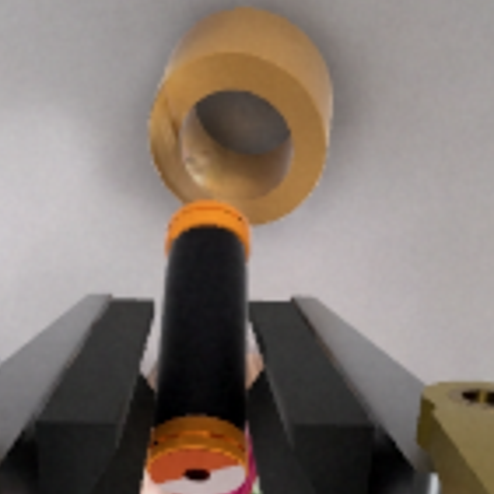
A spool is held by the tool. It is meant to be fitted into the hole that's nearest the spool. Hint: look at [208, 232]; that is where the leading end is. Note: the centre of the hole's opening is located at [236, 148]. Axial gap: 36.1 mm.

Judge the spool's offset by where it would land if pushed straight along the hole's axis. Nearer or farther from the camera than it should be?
nearer
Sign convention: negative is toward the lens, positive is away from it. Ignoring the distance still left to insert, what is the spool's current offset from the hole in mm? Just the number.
-2.7
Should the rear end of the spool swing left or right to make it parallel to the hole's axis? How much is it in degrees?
8° left
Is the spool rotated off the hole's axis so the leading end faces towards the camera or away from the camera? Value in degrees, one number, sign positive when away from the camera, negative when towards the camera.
-3
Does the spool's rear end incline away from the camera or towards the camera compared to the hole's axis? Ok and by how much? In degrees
3° away
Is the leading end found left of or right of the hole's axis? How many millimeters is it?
1.5 mm left
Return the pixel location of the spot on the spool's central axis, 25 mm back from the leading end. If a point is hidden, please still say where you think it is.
[204, 324]
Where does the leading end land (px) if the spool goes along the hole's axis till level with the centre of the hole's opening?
[232, 136]
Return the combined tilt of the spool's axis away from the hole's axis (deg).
9
